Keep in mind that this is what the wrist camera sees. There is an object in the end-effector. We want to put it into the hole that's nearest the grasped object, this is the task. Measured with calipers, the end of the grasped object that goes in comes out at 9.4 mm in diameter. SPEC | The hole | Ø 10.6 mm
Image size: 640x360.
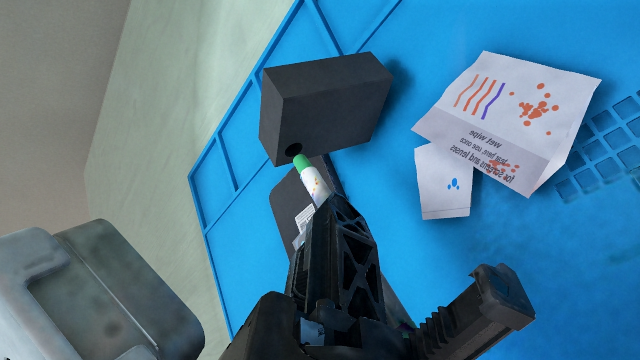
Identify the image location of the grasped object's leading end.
[298, 158]
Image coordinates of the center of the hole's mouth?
[293, 149]
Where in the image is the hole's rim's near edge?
[290, 144]
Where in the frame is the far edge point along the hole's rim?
[296, 154]
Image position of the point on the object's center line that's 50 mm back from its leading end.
[342, 230]
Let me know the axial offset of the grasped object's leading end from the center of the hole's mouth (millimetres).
9.1 mm
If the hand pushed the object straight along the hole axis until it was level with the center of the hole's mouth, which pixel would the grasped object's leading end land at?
[291, 146]
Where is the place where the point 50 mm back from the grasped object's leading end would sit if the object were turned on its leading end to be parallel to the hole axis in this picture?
[345, 235]
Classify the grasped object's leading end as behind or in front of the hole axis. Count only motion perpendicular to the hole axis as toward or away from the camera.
in front
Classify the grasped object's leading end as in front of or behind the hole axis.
in front
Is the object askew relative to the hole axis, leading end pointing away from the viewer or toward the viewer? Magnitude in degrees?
away, 8 degrees
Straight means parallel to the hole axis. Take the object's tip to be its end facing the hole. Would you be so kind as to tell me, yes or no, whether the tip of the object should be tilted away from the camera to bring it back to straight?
No
